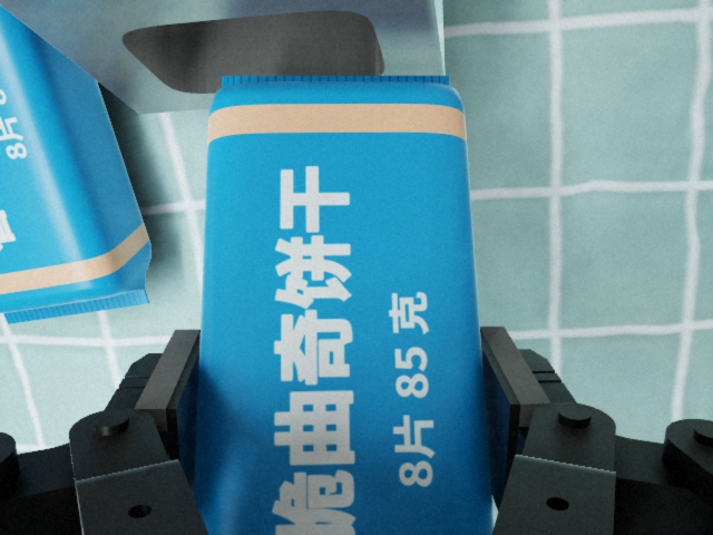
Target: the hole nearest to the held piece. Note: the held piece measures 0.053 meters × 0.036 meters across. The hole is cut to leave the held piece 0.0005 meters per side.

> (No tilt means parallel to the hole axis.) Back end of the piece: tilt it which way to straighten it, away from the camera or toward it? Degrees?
Away from the camera, 8.1°
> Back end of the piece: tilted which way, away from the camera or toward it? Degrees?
Toward the camera, 8.1°
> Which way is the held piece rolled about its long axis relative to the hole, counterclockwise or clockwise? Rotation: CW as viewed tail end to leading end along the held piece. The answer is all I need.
clockwise
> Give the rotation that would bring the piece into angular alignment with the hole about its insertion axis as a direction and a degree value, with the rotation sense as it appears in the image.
anticlockwise 11.1 deg
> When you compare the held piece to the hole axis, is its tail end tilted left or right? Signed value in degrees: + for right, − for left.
-0.2
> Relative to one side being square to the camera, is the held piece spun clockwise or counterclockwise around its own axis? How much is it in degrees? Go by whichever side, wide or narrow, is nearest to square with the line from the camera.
clockwise, 0.7°
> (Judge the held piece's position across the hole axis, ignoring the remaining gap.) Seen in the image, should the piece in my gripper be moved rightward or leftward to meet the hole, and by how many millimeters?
Leftward, 17.0 mm
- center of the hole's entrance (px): (259, 57)
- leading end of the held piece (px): (336, 76)
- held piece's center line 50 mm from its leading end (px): (339, 291)
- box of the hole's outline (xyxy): [106, 5, 390, 96]
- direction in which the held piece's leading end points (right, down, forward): [-0.02, -0.96, 0.29]
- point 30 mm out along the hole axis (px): (259, 187)
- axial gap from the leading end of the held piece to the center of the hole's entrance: 4.2 mm
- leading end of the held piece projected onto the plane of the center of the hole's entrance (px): (335, 58)
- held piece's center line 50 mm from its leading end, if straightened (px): (338, 298)
